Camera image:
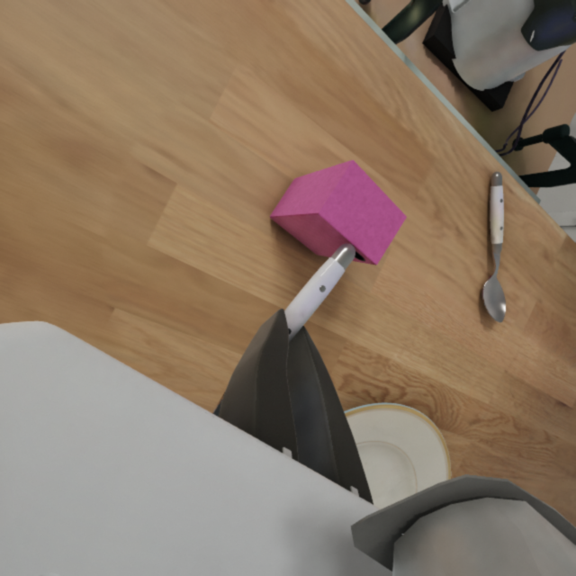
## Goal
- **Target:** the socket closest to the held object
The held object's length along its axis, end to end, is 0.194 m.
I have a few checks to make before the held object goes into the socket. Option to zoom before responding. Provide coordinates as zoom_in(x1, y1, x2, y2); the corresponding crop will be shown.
zoom_in(250, 200, 380, 330)
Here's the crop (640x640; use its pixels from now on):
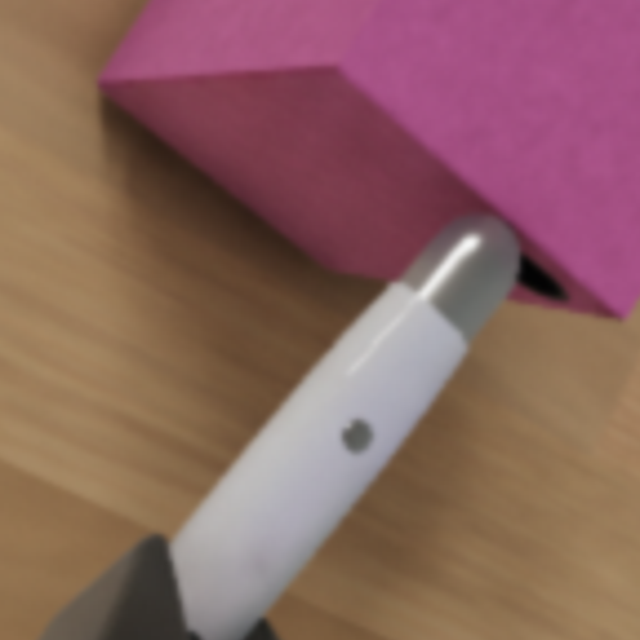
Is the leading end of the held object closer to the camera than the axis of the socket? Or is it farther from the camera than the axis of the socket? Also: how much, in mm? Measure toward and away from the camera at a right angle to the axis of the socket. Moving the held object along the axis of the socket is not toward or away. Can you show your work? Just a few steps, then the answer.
Leading end at (504, 224), socket at (516, 266)
Gap along the axis ≈ 1.4 mm
Pushed straight in, it lands at (510, 215)
Its miss has a component of 40.1 px closer to the camera
Scale that way ≈ 2.19 px/mm
Offset = 40.1 / 2.19 = 18.3 mm
Final answer: 18.3 mm closer
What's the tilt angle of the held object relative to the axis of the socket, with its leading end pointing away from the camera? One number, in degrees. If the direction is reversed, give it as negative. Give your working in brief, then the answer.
If it were straight, the held object would be seen about 73° from end-on
It's seen about 71° from end-on
Its tail end leans 73 - 71 = 2° closer to the camera, so its leading end points farther from the camera
Final answer: 2
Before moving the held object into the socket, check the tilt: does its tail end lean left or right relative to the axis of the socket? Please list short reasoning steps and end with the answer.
Leading end at (504, 224)
50 mm back along its center line: (255, 530)
If it were straight, that would be at (293, 558)
The difference has a component of 46.4 px left
At about 8.12 px/mm, that's 46.4 / 8.12 = 5.7 mm
Its tail end leans asin(5.7 / 50) = 7° that way, so its leading end points right
Final answer: left
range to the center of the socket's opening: 21.8 cm
